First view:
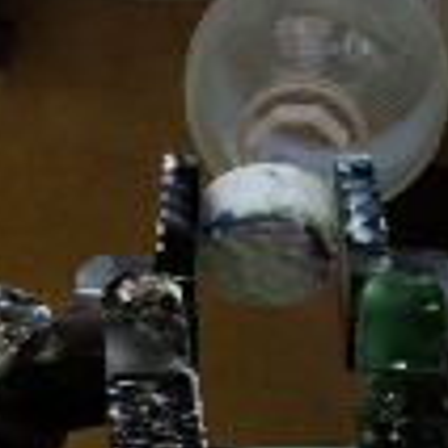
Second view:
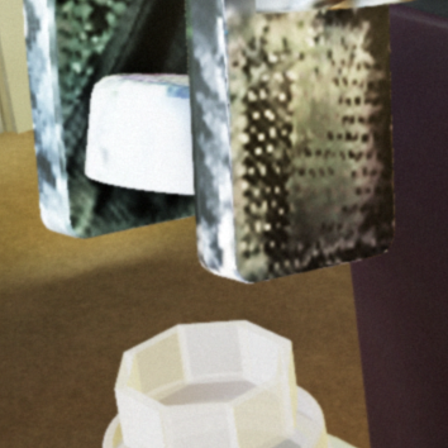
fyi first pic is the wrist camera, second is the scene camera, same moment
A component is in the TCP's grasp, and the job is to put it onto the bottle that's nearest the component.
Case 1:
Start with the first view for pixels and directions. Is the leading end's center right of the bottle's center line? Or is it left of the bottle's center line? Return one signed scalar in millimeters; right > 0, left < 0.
-2.0
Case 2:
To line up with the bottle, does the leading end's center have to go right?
yes
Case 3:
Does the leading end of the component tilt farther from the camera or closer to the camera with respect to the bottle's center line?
closer
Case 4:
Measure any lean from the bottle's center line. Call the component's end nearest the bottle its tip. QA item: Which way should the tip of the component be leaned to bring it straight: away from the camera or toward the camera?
The tip should be leaned 17.1° away from the camera.
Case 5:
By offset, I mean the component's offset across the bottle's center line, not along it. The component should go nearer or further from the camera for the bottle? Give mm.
Nearer, 2.7 mm.
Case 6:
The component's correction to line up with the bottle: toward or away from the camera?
Toward
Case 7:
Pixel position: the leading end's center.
[269, 218]
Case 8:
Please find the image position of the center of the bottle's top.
[296, 163]
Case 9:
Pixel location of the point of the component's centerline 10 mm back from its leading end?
[269, 256]
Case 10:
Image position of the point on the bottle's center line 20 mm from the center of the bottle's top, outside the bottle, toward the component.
[285, 201]
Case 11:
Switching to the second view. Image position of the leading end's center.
[206, 181]
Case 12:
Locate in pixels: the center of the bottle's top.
[203, 364]
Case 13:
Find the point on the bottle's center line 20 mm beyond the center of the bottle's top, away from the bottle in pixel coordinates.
[181, 210]
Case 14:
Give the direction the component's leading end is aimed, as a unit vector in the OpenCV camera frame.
[-0.07, 0.99, 0.13]
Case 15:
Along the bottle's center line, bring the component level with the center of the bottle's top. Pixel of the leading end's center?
[231, 364]
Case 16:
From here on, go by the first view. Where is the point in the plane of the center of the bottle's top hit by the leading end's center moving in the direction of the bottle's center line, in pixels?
[283, 172]
